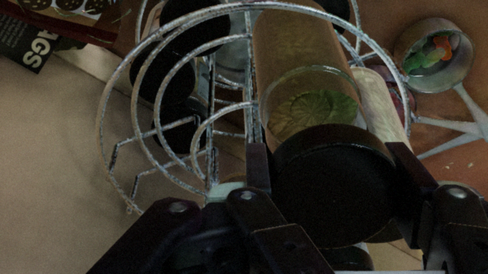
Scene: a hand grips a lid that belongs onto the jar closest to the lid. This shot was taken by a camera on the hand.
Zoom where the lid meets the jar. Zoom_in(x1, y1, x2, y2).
zoom_in(210, 14, 470, 274)
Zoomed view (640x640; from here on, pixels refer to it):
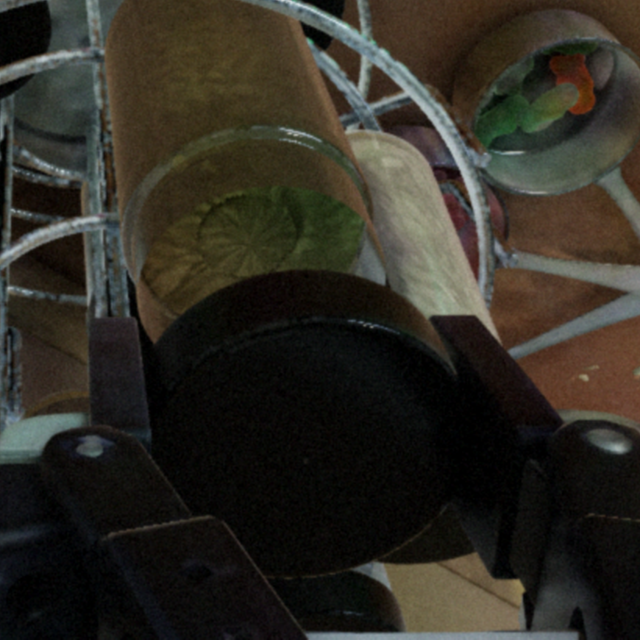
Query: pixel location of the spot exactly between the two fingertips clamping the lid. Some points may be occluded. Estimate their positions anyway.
[276, 373]
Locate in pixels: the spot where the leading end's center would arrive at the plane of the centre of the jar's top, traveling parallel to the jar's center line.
[250, 246]
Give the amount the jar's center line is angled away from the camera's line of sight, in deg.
36
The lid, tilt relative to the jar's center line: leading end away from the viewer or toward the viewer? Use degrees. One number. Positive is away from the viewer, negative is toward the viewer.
7
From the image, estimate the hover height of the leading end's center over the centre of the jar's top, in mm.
39.1
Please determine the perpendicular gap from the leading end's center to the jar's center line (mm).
0.4
